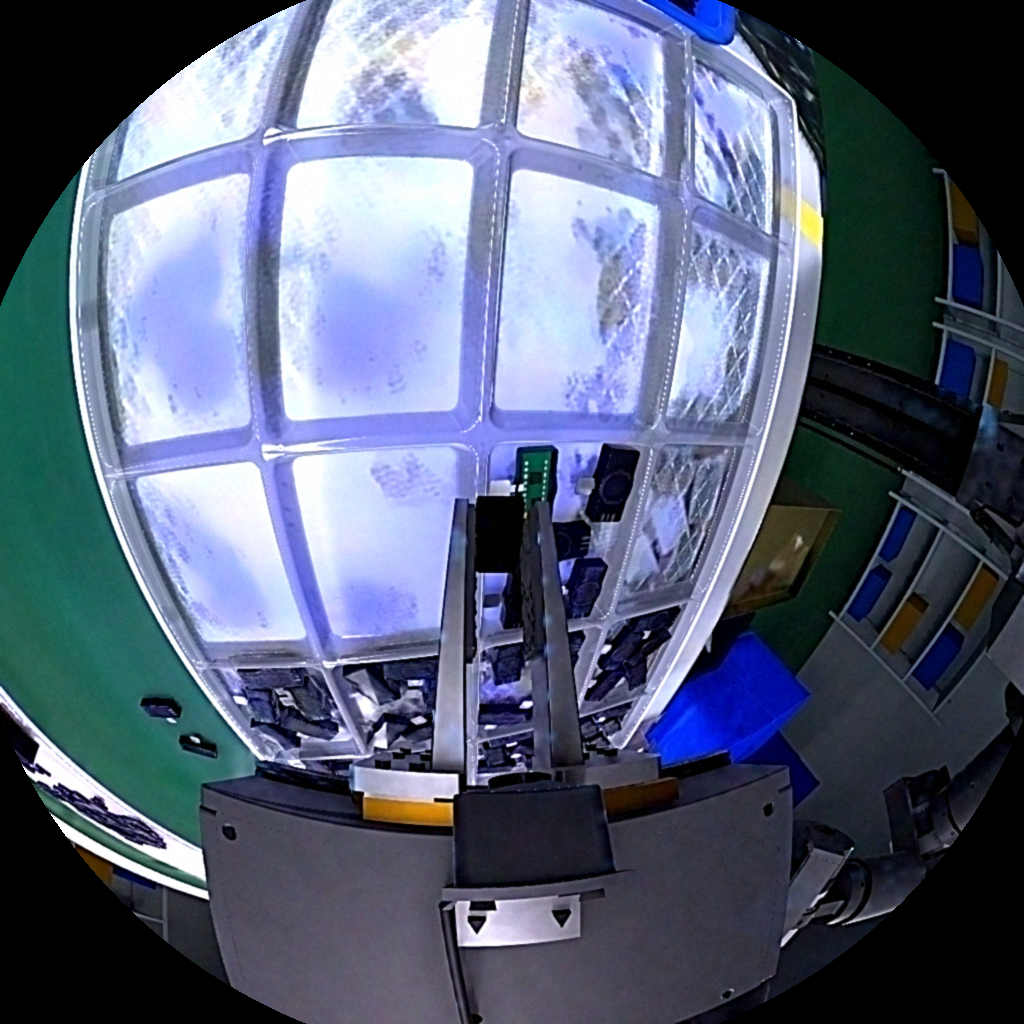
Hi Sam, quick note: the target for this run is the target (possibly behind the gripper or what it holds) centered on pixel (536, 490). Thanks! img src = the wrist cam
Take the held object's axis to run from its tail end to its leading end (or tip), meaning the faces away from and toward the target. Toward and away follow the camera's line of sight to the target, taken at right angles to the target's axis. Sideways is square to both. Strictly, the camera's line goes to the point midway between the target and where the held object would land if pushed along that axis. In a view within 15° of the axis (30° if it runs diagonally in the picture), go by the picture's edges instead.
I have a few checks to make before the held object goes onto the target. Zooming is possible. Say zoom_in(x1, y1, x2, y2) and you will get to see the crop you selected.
zoom_in(380, 360, 620, 600)
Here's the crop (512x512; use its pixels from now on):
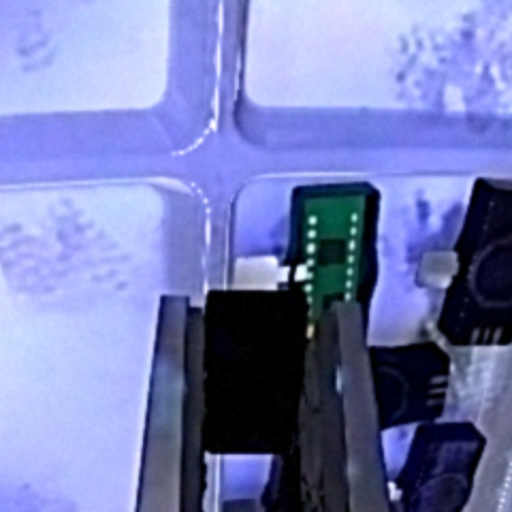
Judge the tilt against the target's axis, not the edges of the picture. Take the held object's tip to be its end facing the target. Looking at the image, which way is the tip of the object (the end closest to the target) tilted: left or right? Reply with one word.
right
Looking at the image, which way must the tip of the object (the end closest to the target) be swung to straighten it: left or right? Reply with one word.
left
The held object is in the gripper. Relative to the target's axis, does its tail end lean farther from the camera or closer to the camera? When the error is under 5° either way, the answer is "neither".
neither
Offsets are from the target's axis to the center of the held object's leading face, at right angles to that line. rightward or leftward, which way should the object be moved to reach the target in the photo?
rightward
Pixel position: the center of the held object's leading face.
(252, 374)
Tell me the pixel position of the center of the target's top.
(334, 278)
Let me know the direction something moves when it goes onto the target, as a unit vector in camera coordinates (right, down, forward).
[-0.29, -0.48, 0.83]
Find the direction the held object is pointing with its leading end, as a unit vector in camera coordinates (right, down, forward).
[-0.06, -0.63, 0.77]
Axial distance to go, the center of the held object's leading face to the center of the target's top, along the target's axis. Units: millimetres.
17.1 mm
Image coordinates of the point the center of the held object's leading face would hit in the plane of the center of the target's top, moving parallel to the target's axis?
(226, 322)
